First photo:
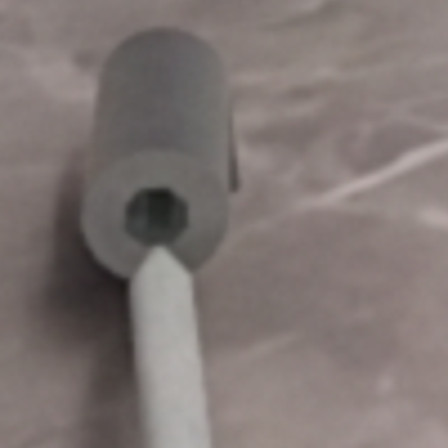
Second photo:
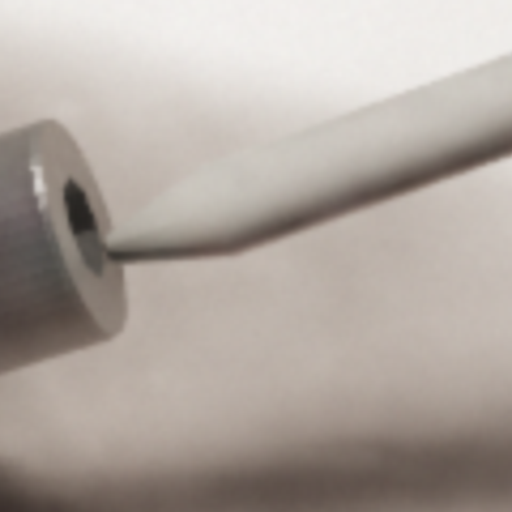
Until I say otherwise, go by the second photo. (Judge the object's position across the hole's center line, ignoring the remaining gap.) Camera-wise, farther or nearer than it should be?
Farther
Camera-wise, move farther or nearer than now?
Nearer
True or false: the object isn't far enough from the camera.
False
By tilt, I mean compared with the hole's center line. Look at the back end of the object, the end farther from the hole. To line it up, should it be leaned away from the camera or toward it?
Toward it
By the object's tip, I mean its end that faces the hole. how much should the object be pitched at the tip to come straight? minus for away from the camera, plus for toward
-3°
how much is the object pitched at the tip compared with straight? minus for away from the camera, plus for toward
+3°
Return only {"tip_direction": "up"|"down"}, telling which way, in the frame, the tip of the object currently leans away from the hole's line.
{"tip_direction": "down"}
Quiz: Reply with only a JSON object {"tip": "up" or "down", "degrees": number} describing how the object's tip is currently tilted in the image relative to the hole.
{"tip": "down", "degrees": 2}
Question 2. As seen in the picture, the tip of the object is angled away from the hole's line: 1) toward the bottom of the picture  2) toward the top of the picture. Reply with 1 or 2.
1
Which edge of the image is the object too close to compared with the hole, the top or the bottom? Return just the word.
bottom
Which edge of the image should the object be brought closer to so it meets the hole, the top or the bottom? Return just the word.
top
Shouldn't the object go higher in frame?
Yes
